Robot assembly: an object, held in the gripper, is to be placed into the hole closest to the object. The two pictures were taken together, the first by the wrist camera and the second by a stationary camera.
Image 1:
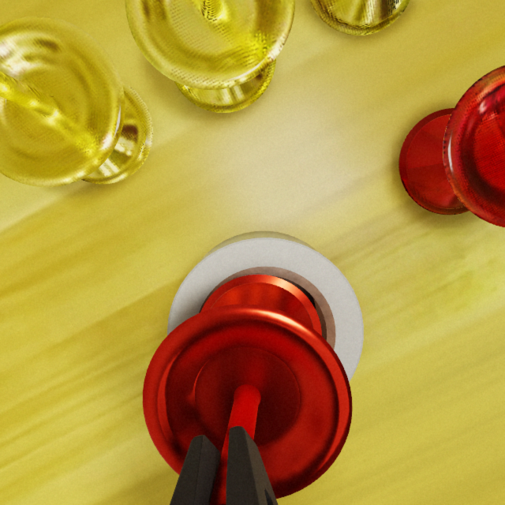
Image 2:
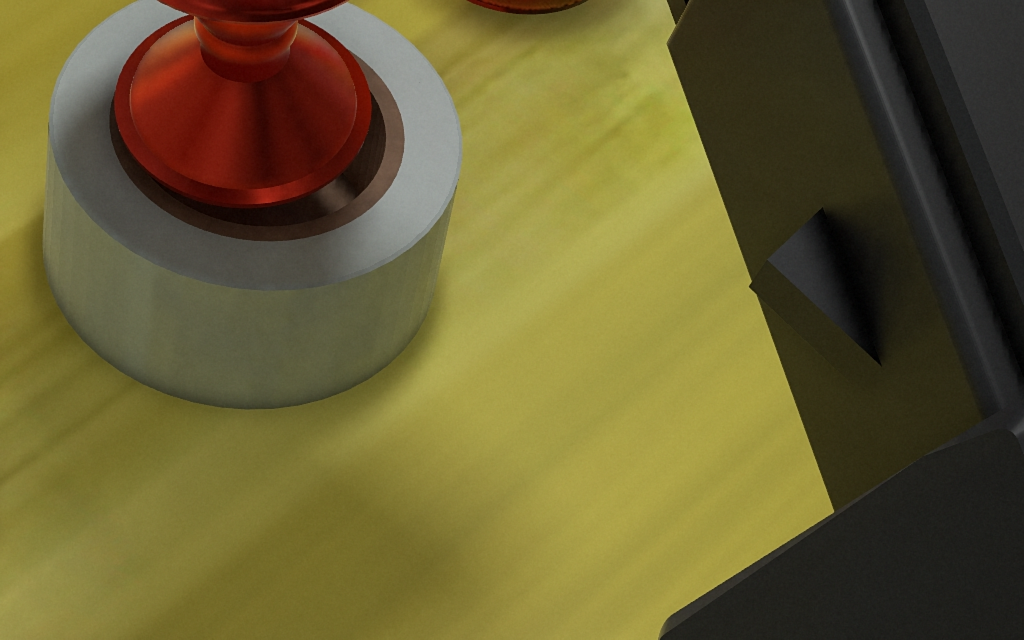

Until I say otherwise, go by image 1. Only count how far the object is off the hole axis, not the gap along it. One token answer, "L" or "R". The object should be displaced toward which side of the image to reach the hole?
R
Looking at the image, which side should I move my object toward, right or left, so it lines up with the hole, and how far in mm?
Right, 3.5 mm
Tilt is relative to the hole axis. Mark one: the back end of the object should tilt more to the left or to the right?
right
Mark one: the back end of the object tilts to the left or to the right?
left
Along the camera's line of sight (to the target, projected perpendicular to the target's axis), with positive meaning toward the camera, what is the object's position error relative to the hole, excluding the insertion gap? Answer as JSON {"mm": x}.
{"mm": 2.7}
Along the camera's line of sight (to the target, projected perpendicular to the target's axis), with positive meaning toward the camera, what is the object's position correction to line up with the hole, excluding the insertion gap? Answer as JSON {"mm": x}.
{"mm": -2.7}
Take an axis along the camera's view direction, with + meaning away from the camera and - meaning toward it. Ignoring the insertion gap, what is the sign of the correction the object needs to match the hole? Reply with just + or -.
+
